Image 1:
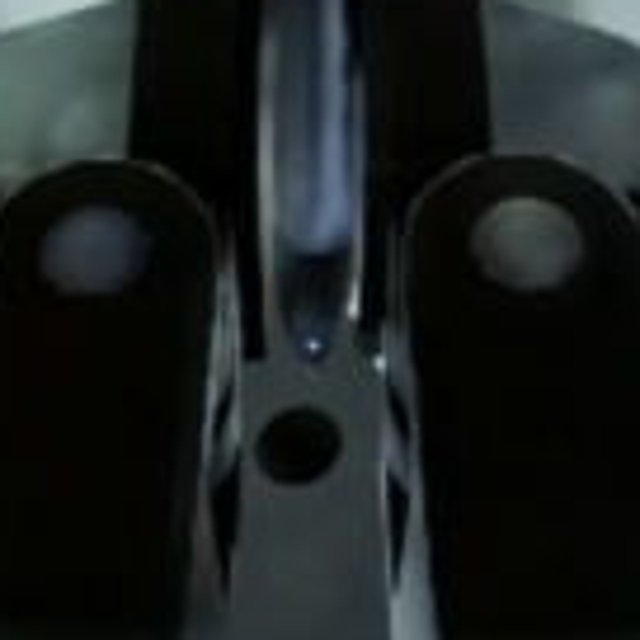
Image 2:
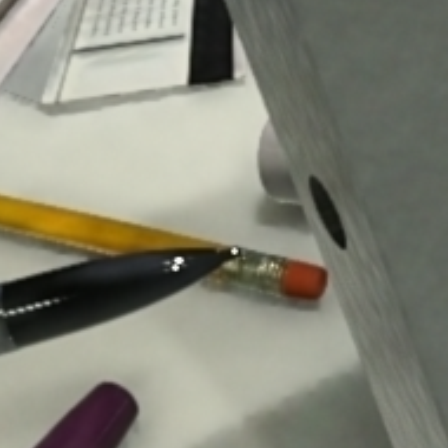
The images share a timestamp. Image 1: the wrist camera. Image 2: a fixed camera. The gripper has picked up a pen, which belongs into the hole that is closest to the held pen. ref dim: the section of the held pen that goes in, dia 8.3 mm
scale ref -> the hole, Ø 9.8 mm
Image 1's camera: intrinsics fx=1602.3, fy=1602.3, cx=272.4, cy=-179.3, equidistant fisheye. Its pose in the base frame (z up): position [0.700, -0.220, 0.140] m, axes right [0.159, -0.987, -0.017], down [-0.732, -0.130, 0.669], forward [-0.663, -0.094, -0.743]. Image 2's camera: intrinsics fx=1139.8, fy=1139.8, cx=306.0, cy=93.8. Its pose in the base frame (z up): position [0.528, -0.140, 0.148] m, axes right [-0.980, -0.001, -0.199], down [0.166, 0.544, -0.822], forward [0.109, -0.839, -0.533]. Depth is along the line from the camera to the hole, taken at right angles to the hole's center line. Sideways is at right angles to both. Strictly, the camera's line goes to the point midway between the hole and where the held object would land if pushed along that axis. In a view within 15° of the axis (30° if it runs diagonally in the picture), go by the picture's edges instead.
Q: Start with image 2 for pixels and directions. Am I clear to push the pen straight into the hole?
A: Not yet. Tilt the pen's tail end 9 deg toward the bottom of the picture and 11 deg nearer to the camera, pivoting on its leading end. Move the pen 0.57 cm nearer to the camera. Then slide it straight in.
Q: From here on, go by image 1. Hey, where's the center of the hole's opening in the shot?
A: [298, 445]
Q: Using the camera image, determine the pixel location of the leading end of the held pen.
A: [313, 368]
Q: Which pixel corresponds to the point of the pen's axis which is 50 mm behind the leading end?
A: [312, 63]
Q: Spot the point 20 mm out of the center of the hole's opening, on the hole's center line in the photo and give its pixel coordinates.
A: [245, 361]
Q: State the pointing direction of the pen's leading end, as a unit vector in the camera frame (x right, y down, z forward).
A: [0.02, 0.75, 0.67]
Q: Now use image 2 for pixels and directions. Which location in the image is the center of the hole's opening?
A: [327, 212]
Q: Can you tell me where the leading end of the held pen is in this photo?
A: [241, 251]
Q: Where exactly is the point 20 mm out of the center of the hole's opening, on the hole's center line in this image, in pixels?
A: [173, 282]
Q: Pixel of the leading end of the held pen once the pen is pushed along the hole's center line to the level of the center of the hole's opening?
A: [317, 216]
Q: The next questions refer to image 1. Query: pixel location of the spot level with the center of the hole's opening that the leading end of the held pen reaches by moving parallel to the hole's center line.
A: [338, 412]
